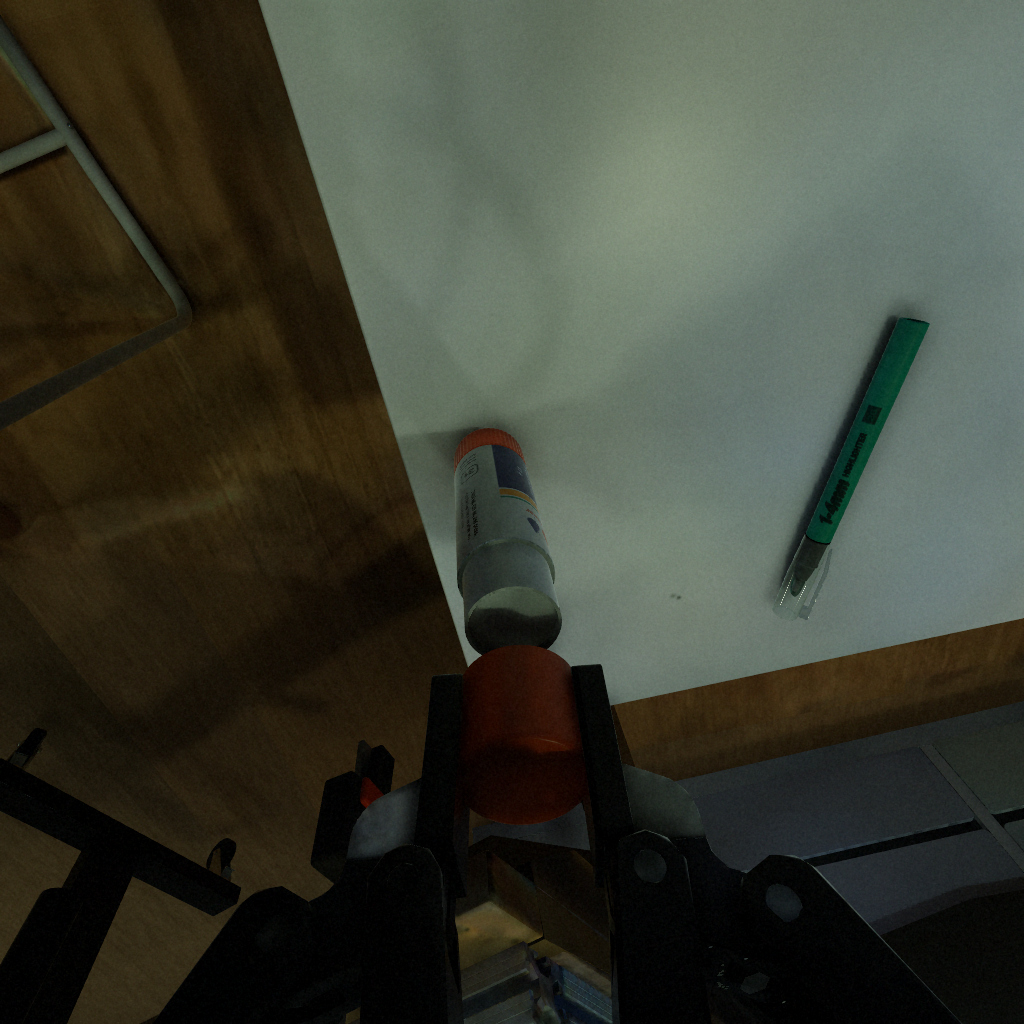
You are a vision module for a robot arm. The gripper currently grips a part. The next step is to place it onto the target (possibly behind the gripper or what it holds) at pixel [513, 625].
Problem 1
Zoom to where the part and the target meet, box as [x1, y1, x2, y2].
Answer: [410, 560, 710, 860]
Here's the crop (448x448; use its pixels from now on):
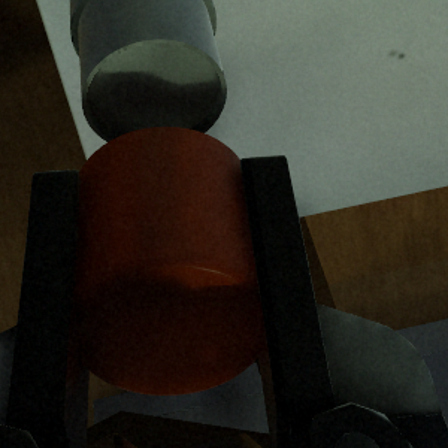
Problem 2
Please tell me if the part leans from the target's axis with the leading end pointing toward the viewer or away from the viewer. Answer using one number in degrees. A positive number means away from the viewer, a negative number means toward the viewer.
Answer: +2
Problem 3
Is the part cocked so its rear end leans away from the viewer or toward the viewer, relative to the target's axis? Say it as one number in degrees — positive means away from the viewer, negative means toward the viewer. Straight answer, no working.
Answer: -2
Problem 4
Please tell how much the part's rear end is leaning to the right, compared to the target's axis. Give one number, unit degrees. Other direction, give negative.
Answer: -3
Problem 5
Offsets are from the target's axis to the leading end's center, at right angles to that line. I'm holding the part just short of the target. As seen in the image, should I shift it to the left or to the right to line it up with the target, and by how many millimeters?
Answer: To the right, 1.0 mm
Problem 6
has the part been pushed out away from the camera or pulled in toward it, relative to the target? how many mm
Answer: pushed out away from the camera, 8.8 mm
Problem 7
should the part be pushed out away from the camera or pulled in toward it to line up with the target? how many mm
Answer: pulled in toward the camera, 8.8 mm
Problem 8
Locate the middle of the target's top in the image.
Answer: (154, 98)
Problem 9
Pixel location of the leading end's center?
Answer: (162, 193)
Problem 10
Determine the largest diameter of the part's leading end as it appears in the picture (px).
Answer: 175 px
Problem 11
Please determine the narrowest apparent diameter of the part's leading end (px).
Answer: 128 px
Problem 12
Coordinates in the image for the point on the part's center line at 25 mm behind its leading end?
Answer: (170, 333)
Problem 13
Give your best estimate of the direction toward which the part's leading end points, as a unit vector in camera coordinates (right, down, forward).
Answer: [-0.03, -0.47, 0.88]
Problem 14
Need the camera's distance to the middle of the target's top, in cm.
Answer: 14.5 cm
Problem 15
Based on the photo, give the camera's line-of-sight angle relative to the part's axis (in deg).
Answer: 45°
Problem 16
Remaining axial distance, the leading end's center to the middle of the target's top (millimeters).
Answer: 12.1 mm
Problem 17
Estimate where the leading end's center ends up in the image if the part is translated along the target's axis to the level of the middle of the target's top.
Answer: (154, 138)
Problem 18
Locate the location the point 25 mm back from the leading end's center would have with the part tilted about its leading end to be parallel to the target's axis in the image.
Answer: (182, 336)
